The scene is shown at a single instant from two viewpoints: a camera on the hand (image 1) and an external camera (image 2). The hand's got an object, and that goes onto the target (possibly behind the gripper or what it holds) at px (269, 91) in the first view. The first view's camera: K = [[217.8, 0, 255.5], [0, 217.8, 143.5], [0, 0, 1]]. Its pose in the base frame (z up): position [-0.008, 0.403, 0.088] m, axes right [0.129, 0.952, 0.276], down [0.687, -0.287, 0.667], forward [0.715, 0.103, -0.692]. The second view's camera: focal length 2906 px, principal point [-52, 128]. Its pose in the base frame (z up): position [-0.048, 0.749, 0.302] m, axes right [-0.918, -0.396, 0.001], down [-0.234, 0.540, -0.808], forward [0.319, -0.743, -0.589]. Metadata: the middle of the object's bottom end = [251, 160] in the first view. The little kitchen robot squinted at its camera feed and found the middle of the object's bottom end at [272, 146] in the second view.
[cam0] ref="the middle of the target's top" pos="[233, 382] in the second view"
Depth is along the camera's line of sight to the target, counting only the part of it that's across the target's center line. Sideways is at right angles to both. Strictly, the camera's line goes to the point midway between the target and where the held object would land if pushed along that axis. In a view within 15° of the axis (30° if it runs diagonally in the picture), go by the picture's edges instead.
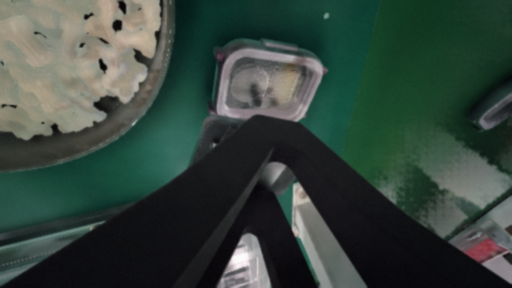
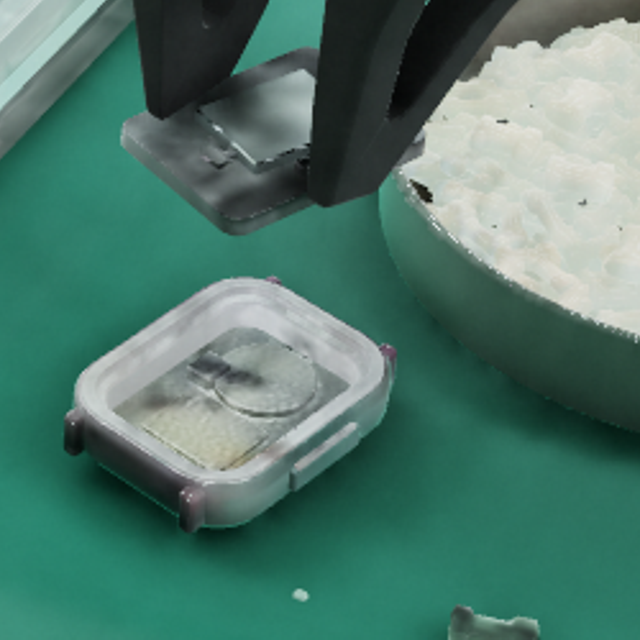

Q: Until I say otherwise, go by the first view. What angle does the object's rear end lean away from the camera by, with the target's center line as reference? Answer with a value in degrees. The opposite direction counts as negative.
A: 0.0
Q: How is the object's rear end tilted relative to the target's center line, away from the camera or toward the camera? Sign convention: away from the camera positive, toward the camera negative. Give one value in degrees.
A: 0.0
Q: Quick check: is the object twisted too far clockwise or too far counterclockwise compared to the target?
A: clockwise
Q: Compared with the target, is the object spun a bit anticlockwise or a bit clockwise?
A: clockwise
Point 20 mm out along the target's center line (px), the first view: [286, 119]
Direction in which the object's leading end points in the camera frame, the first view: [-0.29, -0.66, 0.69]
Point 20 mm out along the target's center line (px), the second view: [241, 280]
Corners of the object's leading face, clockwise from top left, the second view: [113, 140], [309, 59], [432, 152], [232, 242]
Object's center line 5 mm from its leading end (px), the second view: [274, 120]
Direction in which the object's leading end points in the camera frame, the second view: [0.00, 0.80, 0.60]
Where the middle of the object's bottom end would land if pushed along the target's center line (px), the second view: [258, 313]
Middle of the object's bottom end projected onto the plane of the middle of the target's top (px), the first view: [231, 105]
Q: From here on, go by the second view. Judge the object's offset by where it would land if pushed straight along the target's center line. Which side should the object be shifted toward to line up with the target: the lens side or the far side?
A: the lens side
